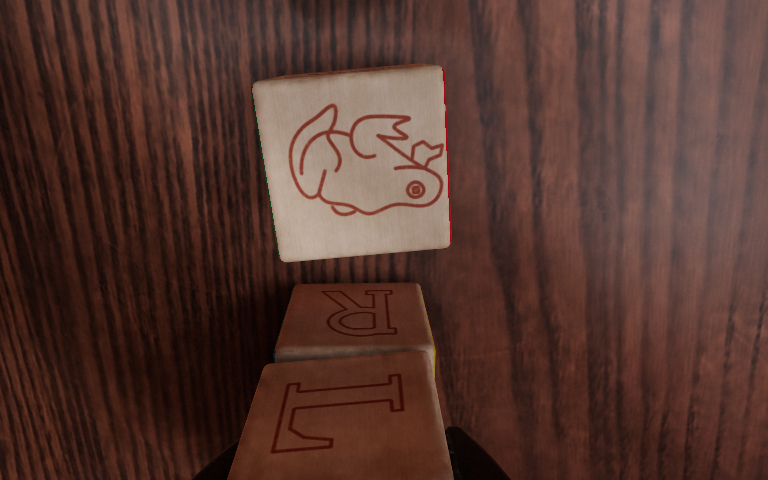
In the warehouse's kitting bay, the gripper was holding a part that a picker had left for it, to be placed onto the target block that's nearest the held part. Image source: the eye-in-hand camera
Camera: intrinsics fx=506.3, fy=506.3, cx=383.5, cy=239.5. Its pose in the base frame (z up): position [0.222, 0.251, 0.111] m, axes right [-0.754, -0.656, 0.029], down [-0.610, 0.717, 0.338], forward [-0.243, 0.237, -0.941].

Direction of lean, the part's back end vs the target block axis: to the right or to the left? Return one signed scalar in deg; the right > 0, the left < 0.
0

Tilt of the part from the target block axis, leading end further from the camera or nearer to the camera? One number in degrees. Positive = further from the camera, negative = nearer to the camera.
-2

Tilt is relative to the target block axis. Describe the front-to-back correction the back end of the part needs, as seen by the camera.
Leaning toward the camera

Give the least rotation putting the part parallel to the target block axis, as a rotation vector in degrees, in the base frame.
[1, 1, 0]

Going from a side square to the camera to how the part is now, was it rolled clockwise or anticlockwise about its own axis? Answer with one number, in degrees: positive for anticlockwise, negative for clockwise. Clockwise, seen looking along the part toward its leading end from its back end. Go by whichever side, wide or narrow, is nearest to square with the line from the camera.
8

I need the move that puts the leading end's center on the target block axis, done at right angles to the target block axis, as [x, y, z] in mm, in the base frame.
[-0.1, -0.2, 0.0]

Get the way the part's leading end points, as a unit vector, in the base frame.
[0.02, -0.02, -1.00]

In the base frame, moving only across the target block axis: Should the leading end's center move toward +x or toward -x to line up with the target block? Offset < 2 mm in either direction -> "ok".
ok

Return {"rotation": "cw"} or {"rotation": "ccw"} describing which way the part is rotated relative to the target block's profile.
{"rotation": "ccw"}

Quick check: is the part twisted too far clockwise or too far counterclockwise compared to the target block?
counterclockwise

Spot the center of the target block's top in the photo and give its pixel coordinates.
[355, 418]

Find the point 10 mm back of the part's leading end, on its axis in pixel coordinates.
[353, 460]

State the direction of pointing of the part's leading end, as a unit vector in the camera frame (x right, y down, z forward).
[-0.03, -0.36, 0.93]

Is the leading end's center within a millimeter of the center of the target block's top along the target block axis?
Yes

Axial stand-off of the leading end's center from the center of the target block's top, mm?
0 mm

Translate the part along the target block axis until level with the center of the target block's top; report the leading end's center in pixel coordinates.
[354, 418]
